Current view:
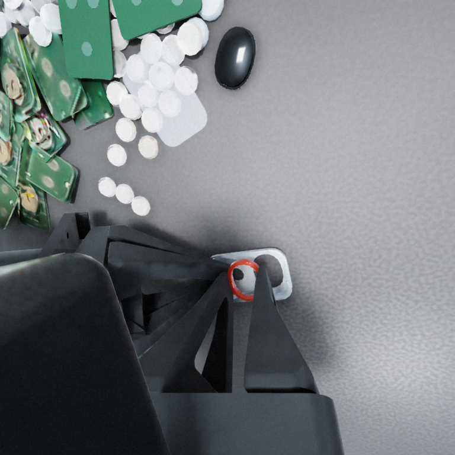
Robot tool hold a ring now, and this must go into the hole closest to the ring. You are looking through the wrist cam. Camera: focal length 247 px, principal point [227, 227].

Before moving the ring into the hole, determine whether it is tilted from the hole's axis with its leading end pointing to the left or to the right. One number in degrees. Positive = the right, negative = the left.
-3
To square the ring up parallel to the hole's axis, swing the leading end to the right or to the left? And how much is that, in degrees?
Right, 3°
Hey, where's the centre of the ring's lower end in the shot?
[246, 278]
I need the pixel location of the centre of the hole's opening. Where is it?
[247, 277]
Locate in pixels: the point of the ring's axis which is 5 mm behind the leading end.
[245, 283]
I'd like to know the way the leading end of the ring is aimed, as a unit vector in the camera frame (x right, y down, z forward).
[0.21, -0.36, 0.91]
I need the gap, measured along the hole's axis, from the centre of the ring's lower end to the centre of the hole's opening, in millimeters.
4.7 mm
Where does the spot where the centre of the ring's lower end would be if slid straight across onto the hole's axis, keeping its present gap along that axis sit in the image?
[246, 281]
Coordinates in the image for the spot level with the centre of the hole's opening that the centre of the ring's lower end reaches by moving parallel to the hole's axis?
[248, 274]
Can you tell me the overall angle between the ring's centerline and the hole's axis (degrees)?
3°
